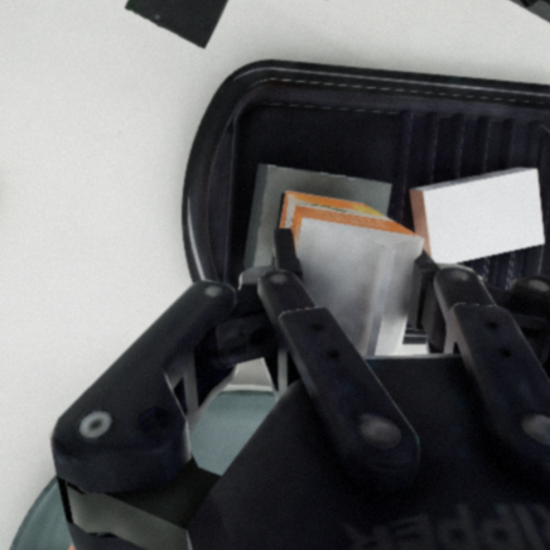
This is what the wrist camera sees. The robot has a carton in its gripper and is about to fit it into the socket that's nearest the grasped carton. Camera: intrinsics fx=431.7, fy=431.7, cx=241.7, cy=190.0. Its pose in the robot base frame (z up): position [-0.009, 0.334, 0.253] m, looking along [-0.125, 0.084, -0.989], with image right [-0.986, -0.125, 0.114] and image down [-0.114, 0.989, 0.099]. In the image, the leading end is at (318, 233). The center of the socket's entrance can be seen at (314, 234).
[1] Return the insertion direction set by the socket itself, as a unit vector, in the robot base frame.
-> [0.00, 0.00, -1.00]
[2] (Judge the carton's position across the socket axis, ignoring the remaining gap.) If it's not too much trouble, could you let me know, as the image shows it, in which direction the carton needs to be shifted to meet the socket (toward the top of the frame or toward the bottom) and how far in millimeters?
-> Toward the bottom of the frame, 2.4 mm
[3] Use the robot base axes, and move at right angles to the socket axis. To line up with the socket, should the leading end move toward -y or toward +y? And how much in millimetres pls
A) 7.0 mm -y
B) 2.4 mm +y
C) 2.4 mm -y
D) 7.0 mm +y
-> B
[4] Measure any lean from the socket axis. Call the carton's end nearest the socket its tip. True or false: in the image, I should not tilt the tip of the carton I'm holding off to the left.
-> False
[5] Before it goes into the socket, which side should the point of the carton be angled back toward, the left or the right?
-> It should be angled back toward the left.
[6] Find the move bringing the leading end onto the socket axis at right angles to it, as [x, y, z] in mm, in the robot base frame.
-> [-0.6, 2.4, 0.0]
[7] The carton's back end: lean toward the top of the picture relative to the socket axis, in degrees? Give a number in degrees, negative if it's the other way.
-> 0
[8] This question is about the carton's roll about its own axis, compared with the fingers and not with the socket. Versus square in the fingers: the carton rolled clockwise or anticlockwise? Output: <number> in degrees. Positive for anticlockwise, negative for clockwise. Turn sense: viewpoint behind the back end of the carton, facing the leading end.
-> -11
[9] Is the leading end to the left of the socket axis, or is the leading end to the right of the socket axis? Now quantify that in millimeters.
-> 0.3 mm left
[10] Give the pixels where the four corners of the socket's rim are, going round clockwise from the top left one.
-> (281, 193), (357, 203), (345, 274), (270, 266)
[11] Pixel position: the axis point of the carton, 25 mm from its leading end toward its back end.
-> (326, 244)
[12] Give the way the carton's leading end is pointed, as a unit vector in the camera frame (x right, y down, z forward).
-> [0.03, -0.11, 0.99]
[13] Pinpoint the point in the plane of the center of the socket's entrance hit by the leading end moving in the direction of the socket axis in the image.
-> (313, 229)
